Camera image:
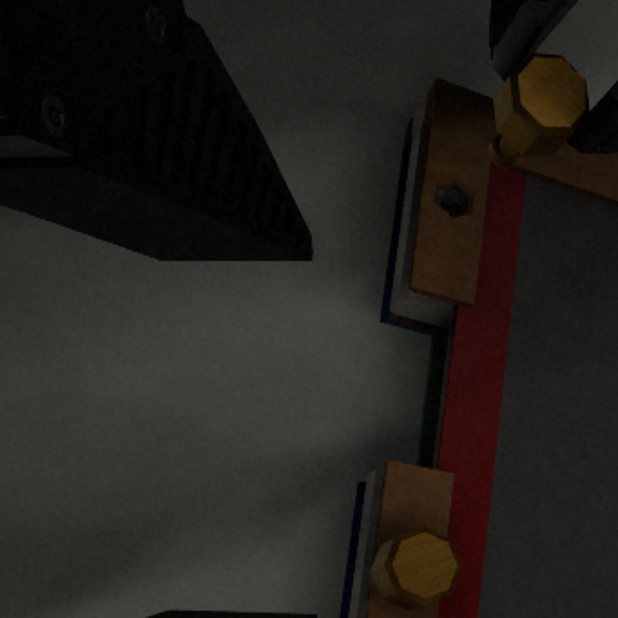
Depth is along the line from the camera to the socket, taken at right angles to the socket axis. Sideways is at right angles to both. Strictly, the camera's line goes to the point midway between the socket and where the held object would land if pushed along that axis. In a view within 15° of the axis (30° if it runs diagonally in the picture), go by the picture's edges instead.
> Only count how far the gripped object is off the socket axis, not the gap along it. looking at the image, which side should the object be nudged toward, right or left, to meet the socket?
left
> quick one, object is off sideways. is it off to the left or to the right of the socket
to the right
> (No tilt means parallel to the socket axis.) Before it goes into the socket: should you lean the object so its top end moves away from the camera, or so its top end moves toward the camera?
away
